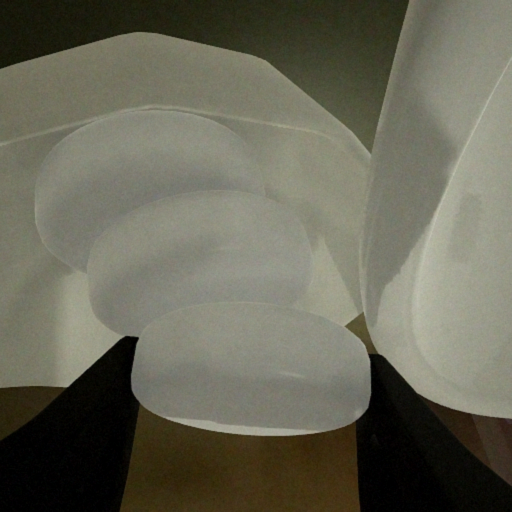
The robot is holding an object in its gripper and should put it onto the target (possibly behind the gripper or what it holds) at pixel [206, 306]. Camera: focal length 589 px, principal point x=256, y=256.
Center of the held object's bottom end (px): x=253, y=344
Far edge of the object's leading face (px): x=256, y=379
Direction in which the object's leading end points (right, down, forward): [0.06, -0.87, 0.50]
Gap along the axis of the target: 8 mm
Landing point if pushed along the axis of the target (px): x=246, y=308
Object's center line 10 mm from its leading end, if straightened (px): x=263, y=395
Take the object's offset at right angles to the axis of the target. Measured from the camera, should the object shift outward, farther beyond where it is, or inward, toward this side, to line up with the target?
Inward
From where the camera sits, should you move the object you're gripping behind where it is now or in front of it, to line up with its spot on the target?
In front
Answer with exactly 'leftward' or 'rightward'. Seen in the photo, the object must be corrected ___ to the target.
leftward
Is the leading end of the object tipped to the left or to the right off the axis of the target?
Right
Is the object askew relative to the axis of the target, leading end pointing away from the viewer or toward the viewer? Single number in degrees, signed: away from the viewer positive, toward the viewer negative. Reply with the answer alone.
1
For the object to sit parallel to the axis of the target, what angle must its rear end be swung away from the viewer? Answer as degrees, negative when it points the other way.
1
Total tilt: 14 degrees
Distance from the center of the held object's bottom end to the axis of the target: 9 mm
